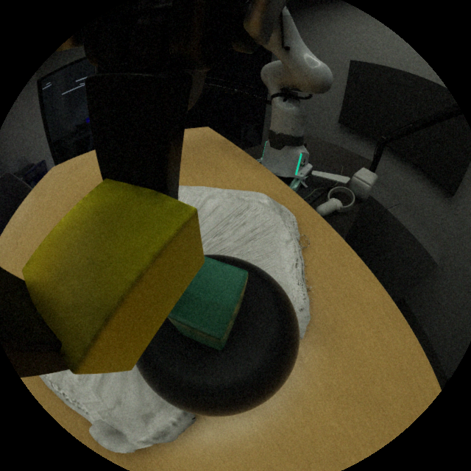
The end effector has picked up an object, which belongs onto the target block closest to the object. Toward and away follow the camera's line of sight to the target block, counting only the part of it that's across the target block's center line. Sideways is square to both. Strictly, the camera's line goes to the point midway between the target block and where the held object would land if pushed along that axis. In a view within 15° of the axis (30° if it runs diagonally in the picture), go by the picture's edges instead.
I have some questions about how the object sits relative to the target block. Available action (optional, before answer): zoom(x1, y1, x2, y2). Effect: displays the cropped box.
zoom(50, 170, 320, 440)
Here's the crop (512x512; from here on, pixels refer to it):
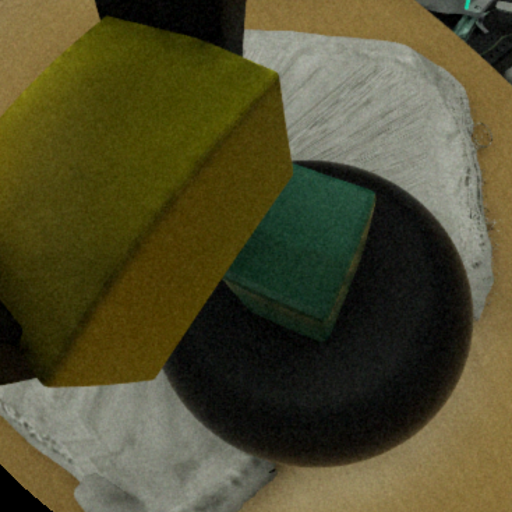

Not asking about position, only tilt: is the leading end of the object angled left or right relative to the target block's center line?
right

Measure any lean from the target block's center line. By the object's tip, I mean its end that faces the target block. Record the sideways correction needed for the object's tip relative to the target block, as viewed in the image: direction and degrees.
Left, 4°

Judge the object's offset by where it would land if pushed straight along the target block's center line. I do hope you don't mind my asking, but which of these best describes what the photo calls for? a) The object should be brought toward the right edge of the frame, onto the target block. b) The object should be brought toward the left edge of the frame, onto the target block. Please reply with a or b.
a

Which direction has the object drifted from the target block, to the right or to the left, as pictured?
It has drifted to the left.

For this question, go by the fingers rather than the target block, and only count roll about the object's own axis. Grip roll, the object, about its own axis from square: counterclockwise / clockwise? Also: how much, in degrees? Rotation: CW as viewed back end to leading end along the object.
clockwise, 8°

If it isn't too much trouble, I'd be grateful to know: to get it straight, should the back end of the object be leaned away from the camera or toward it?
Away

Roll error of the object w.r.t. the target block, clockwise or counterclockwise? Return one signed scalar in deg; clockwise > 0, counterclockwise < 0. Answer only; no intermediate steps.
7

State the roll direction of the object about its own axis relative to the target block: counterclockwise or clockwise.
clockwise

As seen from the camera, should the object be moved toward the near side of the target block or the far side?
far

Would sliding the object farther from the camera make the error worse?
No
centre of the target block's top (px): (299, 229)
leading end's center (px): (148, 218)
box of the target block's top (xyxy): [212, 157, 377, 320]
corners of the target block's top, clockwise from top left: (282, 157), (377, 189), (324, 320), (212, 269)
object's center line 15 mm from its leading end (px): (92, 166)
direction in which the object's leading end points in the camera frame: [-0.07, 0.59, 0.81]
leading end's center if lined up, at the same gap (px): (286, 135)
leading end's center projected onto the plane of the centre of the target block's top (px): (212, 289)
